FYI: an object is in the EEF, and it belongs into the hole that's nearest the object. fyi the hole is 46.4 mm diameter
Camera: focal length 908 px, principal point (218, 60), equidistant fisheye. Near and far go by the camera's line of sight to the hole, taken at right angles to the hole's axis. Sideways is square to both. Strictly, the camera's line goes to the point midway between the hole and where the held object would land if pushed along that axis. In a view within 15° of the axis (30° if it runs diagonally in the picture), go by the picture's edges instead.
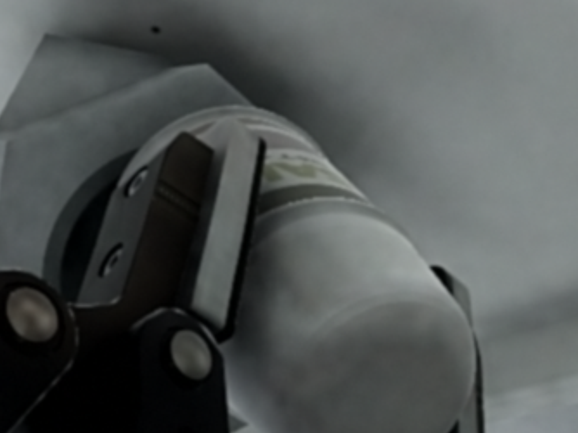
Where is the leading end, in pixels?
(226, 222)

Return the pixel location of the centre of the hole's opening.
(175, 277)

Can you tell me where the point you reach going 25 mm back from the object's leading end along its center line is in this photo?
(268, 267)

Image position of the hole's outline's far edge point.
(273, 314)

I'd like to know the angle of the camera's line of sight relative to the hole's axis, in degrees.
23°

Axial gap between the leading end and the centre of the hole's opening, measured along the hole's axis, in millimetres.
5.4 mm

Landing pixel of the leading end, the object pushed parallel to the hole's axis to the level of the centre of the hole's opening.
(215, 218)

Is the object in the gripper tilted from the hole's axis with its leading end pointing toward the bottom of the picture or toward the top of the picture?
up

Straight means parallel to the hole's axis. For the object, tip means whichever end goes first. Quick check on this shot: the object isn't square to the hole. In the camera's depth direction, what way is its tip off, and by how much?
Away from the camera, 2°

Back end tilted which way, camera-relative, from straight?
Toward the camera.

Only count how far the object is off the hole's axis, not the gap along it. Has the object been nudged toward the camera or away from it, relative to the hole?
Away from it

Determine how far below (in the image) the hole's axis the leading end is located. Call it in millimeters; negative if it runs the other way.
-13.7

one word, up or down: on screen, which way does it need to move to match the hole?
down

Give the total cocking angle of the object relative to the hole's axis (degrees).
13°

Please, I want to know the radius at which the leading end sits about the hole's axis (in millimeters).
14.1 mm
